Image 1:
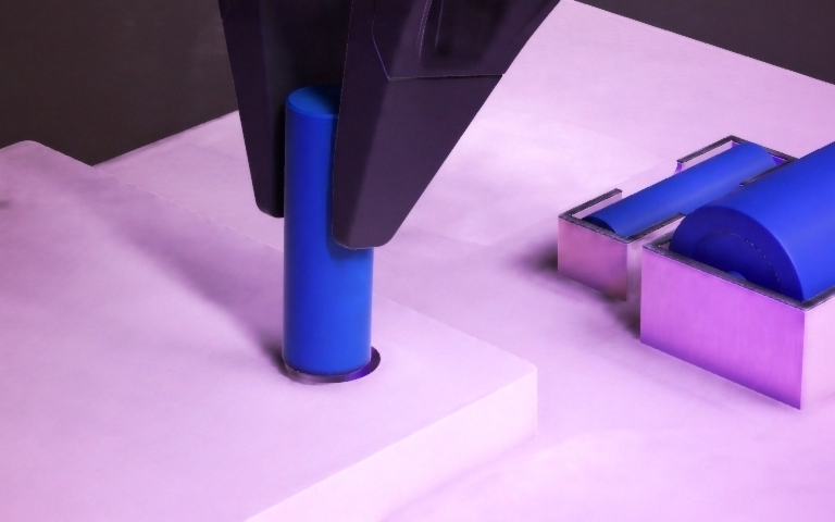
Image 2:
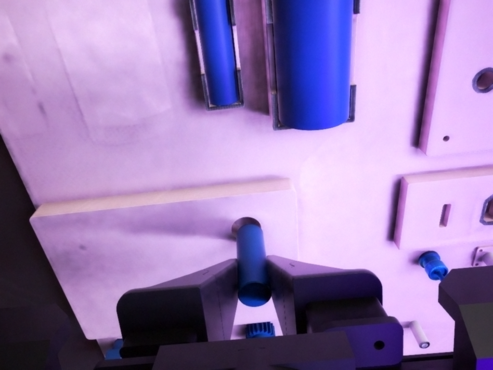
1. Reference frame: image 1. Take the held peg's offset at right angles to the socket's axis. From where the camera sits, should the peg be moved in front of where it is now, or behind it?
behind

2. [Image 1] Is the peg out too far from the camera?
No

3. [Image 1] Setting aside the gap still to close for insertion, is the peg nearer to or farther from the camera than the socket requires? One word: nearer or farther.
nearer

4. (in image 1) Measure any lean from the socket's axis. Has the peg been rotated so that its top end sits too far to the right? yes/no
yes

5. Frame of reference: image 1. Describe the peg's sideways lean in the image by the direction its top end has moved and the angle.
Right, 3°

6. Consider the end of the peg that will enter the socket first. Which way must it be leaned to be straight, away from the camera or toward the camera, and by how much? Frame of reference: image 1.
Away from the camera, 2°

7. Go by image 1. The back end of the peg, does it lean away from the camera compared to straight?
Yes

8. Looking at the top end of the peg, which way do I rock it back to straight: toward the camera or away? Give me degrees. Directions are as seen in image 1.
Toward the camera, 2°

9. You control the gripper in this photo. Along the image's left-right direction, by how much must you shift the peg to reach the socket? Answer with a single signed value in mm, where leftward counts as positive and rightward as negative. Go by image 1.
-1.0 mm
